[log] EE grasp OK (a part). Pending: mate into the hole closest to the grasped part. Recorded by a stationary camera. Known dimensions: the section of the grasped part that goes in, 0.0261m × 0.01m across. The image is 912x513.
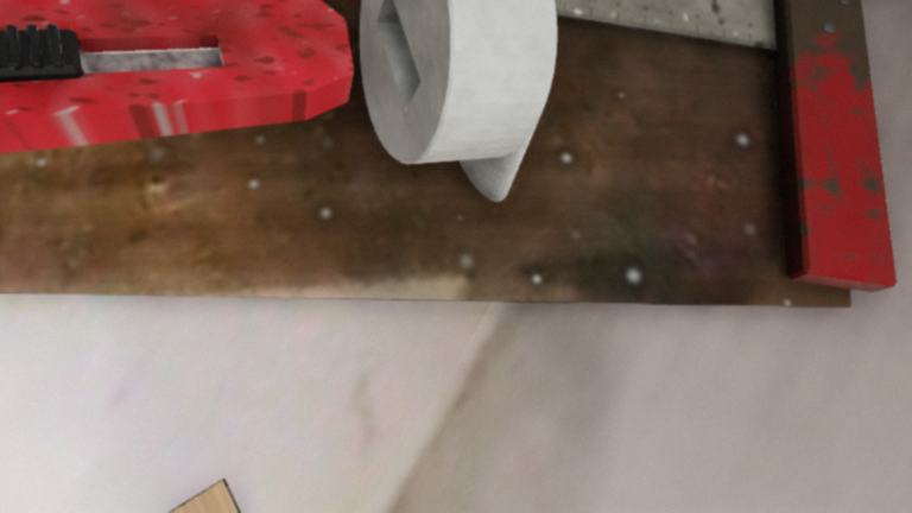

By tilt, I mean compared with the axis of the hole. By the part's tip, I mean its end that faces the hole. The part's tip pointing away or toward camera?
toward

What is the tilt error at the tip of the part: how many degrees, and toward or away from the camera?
3° toward the camera

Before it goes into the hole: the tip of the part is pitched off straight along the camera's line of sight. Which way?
Toward the lens

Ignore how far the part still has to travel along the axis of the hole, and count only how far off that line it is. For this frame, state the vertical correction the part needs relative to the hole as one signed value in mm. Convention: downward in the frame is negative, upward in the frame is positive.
+0.8 mm

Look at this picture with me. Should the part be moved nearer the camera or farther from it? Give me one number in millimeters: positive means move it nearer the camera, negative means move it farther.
+1.7 mm

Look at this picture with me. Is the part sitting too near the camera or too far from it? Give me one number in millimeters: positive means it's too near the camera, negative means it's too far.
-1.7 mm

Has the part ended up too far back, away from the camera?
Yes

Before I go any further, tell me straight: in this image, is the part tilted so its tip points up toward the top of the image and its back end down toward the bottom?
Yes

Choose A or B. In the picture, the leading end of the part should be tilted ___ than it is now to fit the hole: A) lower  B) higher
A

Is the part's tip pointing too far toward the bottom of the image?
No
